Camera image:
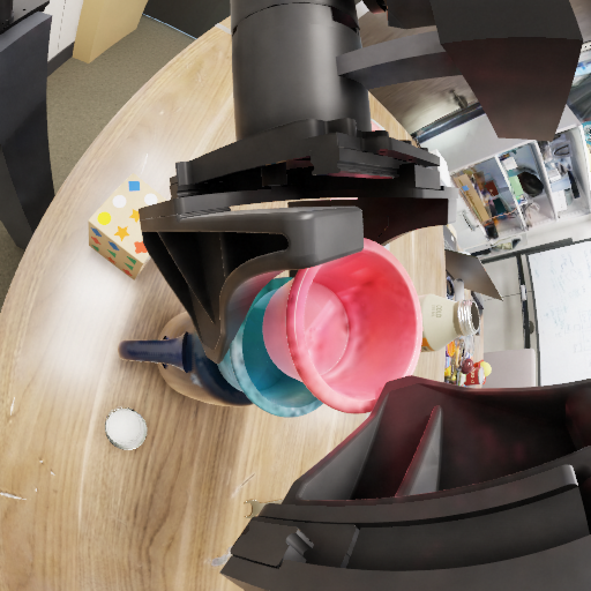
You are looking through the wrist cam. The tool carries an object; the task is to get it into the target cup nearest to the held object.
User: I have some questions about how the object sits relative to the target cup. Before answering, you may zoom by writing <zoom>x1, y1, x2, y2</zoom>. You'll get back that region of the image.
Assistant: <zoom>160, 210, 460, 510</zoom>
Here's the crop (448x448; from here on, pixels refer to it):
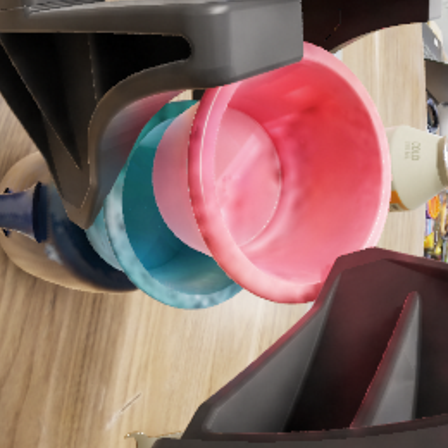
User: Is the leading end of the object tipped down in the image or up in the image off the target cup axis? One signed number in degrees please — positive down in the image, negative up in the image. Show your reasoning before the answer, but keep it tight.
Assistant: Leading end at (221, 177)
30 mm back along its center line: (275, 172)
If it were straight, that would be at (287, 168)
The difference has a component of 3.3 px down in the image
At about 3.4 px/mm, that's 3.3 / 3.4 = 1.0 mm
Its back end leans asin(1.0 / 30) = 2° that way, so its leading end points up in the image
So: -2
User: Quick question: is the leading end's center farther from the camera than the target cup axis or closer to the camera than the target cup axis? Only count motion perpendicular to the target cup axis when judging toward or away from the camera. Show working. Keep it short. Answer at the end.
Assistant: Leading end at (221, 177), target cup at (204, 203)
Gap along the axis ≈ 7.2 mm
Pushed straight in, it lands at (208, 179)
Its miss has a component of 7.1 px farther from the camera
Scale that way ≈ 2.19 px/mm
Offset = 7.1 / 2.19 = 3.2 mm
So: Farther
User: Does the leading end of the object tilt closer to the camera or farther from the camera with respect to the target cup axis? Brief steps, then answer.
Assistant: If it were straight, the object would be seen about 41° from end-on
It's seen about 31° from end-on
Its back end leans 41 - 31 = 10° closer to the camera, so its leading end points farther from the camera
So: Farther
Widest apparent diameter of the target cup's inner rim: 181 px
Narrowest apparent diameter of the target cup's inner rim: 144 px
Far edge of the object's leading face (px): (280, 172)
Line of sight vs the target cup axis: 38°
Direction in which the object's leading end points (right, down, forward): [-0.48, 0.14, 0.87]
